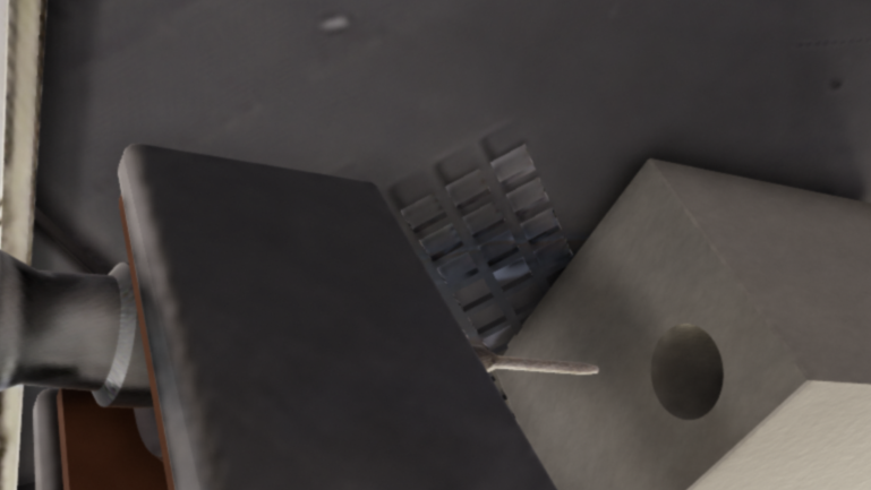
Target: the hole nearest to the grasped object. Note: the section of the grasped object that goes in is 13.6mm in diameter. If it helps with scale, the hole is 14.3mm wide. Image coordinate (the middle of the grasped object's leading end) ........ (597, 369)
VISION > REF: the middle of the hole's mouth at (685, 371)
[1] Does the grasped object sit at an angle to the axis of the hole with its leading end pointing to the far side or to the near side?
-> Far side

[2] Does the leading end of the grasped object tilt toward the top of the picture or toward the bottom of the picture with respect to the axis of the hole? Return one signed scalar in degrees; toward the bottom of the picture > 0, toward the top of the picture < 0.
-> 1

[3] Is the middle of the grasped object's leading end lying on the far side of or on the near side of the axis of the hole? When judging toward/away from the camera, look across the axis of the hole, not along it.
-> Near side

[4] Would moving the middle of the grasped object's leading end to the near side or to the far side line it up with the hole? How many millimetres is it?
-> 5 mm to the far side
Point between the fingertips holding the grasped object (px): (201, 303)
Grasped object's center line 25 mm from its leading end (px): (453, 358)
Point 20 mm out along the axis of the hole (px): (582, 364)
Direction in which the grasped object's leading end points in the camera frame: [0.84, 0.17, 0.51]
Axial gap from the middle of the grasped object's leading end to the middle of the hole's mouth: 21 mm
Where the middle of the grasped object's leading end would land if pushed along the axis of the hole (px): (710, 376)
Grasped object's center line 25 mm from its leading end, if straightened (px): (442, 359)
